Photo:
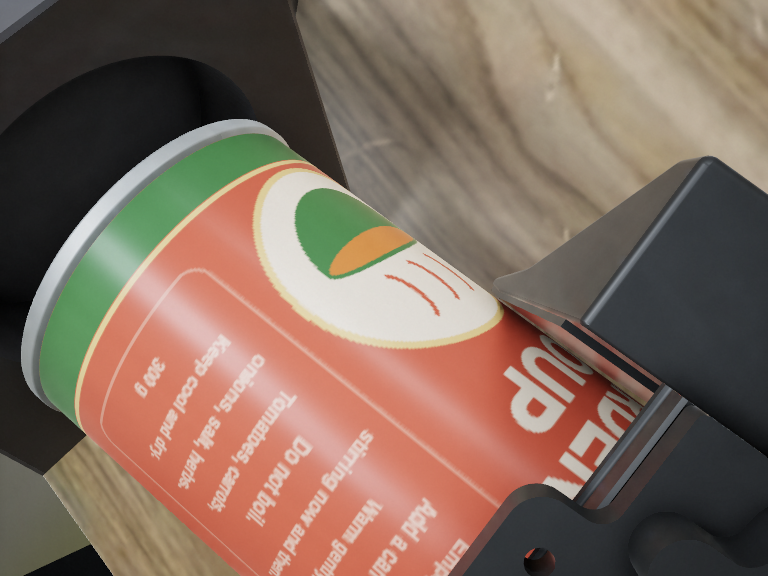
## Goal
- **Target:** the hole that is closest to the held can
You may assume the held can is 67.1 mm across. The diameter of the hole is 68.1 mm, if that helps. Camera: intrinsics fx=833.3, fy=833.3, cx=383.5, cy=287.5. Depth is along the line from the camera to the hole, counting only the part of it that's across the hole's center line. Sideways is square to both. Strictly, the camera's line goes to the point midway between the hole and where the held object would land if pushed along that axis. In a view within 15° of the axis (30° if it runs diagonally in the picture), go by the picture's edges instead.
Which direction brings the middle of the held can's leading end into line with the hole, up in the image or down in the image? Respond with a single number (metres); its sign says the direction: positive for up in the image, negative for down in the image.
0.0006
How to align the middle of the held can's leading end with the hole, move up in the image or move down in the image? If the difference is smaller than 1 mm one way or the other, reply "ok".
ok
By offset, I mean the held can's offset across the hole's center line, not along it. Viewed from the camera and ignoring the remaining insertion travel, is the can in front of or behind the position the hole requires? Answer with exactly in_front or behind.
behind
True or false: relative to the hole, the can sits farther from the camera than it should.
True
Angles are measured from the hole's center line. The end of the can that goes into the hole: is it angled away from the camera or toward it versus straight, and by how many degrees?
Toward the camera, 10°
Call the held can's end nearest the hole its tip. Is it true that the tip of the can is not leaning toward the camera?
No
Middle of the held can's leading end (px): (168, 267)
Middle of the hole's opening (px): (123, 221)
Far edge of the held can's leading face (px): (215, 313)
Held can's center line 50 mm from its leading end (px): (364, 427)
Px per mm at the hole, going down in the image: 5.3
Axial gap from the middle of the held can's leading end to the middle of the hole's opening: 0.0091 m
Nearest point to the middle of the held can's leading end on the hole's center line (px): (151, 247)
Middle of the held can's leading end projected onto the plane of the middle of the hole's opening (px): (141, 242)
